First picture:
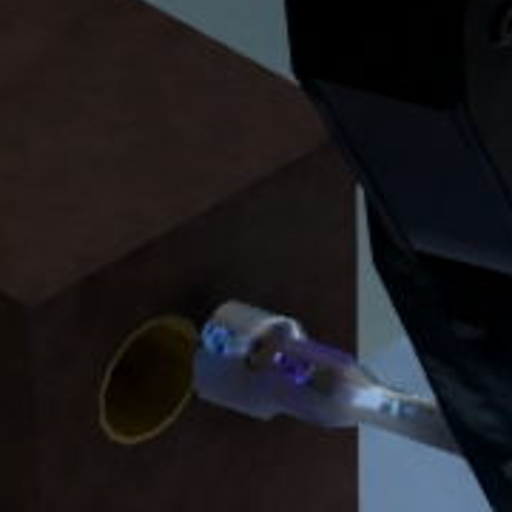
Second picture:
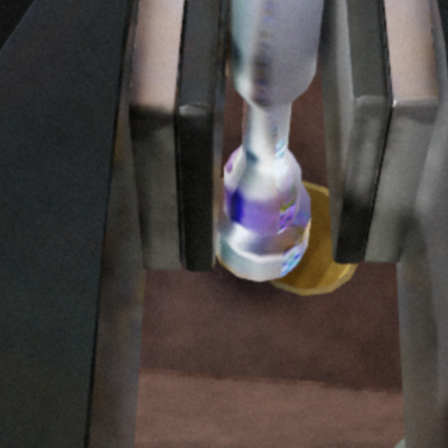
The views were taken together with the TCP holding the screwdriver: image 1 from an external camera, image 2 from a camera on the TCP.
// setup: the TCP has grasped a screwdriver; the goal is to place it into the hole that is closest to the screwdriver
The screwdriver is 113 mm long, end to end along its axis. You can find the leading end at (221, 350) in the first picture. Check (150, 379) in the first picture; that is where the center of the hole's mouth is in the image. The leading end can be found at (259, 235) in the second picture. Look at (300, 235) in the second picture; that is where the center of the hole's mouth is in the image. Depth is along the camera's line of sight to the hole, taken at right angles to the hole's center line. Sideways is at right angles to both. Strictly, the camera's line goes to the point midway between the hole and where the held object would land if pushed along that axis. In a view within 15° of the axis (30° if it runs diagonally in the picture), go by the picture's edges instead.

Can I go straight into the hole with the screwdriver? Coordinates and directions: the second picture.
No. Swing the screwdriver's rear end 10° to the right and 8° away from the viewer, pivoting on its leading end. Shift the screwdriver 3.9 mm to the right and 5.2 mm away from the viewer. Then slide it straight in.
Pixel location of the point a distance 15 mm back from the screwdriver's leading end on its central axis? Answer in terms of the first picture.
(348, 393)
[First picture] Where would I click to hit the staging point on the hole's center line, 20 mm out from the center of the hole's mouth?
(290, 464)
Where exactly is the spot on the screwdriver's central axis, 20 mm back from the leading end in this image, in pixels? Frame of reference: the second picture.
(264, 145)
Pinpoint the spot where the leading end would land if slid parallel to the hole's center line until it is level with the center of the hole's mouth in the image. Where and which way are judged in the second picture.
(250, 252)
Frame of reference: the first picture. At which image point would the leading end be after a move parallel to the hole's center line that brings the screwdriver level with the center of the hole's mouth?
(192, 333)
